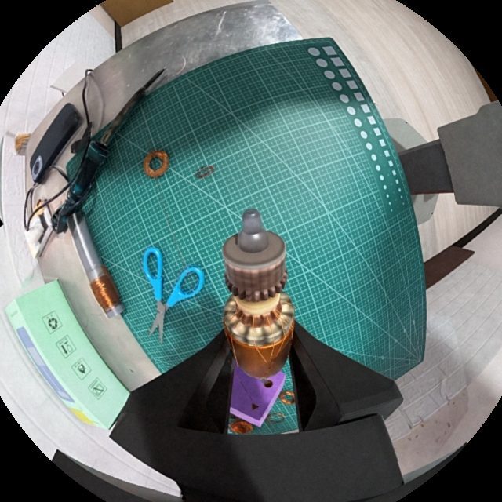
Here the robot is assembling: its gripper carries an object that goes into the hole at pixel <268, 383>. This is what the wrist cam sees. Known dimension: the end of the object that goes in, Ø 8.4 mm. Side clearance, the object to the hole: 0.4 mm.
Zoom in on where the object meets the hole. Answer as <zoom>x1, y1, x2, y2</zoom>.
<zoom>200, 330, 300, 430</zoom>
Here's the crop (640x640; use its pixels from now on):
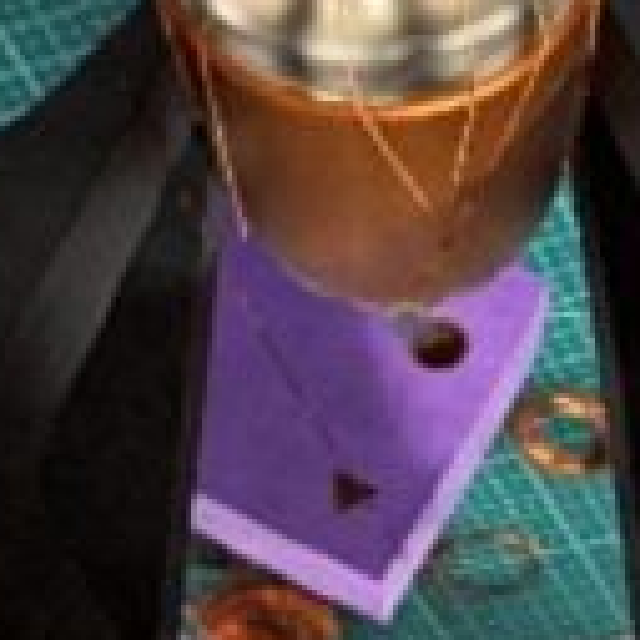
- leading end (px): (408, 320)
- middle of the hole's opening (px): (438, 344)
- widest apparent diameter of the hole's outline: 59 px
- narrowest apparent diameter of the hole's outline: 50 px
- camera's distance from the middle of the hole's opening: 22.1 cm
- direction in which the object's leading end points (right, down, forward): [0.07, 0.80, 0.59]
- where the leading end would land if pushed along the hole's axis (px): (409, 405)
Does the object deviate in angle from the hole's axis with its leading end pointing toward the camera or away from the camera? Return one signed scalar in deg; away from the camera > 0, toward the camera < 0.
8
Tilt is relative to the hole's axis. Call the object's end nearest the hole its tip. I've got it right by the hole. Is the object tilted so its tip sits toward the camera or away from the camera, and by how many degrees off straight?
Tip away from the camera, 8°
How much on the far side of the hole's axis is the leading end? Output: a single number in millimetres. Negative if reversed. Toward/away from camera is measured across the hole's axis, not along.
-11
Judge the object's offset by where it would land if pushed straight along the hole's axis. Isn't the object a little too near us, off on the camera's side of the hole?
Yes
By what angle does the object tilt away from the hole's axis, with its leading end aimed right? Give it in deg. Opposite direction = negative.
1
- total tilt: 8°
